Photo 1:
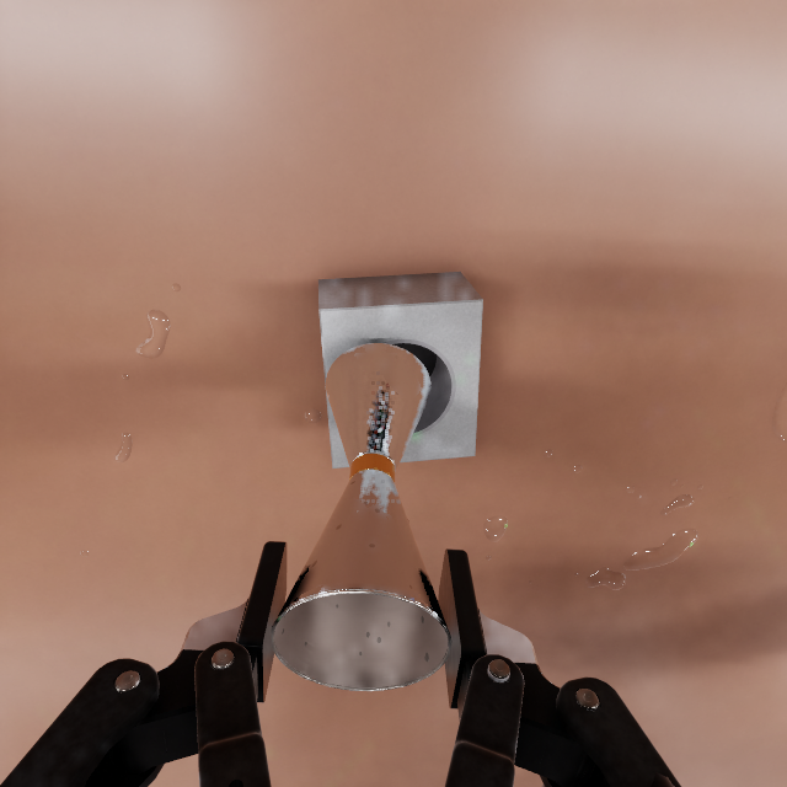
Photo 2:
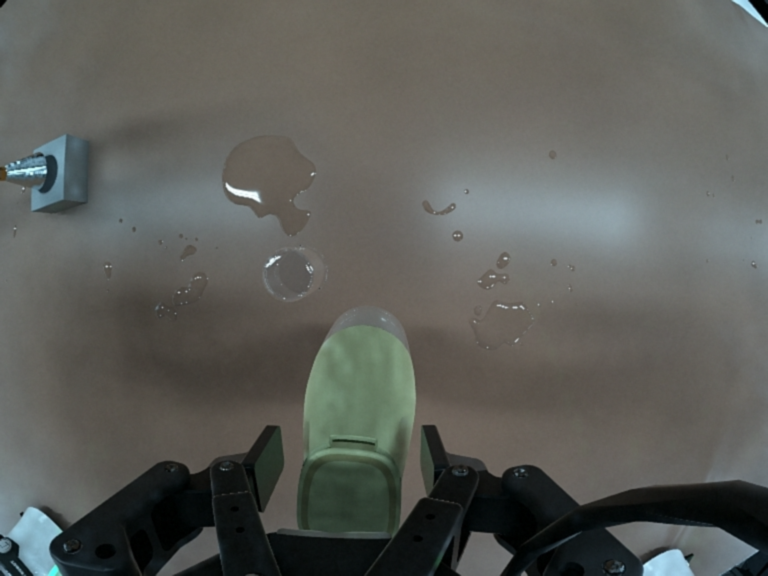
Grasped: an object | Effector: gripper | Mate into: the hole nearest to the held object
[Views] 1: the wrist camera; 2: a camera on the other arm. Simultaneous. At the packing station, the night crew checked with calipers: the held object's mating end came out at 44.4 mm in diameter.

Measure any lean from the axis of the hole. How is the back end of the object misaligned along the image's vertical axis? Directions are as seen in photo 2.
Tilted down
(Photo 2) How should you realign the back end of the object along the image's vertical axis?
Tilt it up
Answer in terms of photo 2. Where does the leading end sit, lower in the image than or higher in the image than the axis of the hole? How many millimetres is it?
higher, 1.9 mm
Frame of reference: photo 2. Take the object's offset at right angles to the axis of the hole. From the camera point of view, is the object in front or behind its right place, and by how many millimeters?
Behind, 11.7 mm
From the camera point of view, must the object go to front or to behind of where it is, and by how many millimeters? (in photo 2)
To front, 11.7 mm
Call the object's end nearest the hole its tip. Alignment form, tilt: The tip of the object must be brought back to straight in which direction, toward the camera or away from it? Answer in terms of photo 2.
The tip must be brought back 5° away from the camera.
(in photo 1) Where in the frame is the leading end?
(378, 387)
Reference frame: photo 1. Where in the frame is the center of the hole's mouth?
(400, 391)
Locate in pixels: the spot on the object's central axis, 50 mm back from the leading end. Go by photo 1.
(372, 470)
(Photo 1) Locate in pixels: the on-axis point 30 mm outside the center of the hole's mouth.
(411, 426)
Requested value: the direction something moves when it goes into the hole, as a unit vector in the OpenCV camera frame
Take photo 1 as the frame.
[-0.12, -0.46, 0.88]
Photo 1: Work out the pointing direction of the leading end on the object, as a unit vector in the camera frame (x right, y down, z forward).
[0.02, -0.59, 0.81]
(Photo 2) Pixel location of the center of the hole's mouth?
(46, 174)
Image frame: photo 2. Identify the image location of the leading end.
(38, 170)
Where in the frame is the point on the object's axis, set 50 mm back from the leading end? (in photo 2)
(4, 173)
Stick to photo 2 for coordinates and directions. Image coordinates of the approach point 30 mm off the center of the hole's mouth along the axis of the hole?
(28, 170)
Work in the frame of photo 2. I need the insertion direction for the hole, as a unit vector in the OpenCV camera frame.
[-0.01, -0.10, 0.99]
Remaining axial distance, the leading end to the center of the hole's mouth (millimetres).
6.2 mm
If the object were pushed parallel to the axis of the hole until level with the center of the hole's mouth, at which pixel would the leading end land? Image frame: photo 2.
(41, 171)
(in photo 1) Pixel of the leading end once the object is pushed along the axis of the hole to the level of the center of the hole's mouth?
(376, 381)
